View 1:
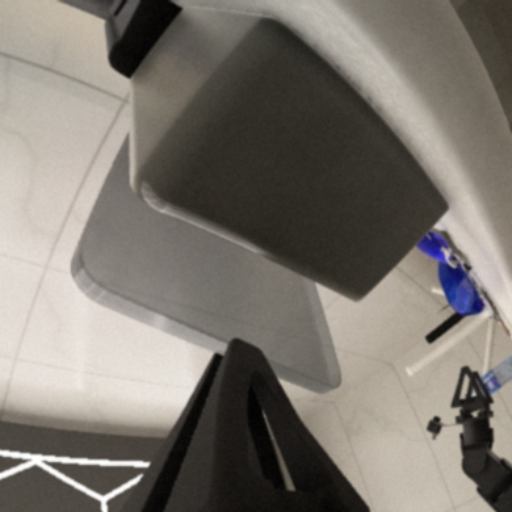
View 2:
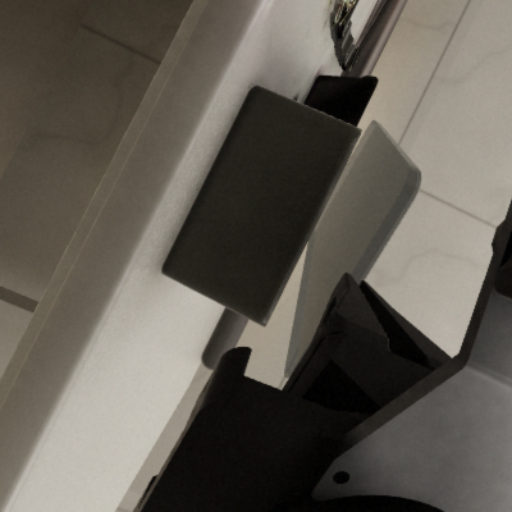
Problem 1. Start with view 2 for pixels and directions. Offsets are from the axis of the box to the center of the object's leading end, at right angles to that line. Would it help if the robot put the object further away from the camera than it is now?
Yes
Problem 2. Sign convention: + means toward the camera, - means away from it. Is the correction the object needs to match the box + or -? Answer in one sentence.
The correction is -.
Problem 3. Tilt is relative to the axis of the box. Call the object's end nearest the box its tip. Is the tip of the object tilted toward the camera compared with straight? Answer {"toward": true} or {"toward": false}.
{"toward": true}
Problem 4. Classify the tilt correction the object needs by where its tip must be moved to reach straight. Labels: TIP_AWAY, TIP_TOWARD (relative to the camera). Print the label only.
TIP_AWAY
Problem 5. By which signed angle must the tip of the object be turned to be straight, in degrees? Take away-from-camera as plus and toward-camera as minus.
+5°
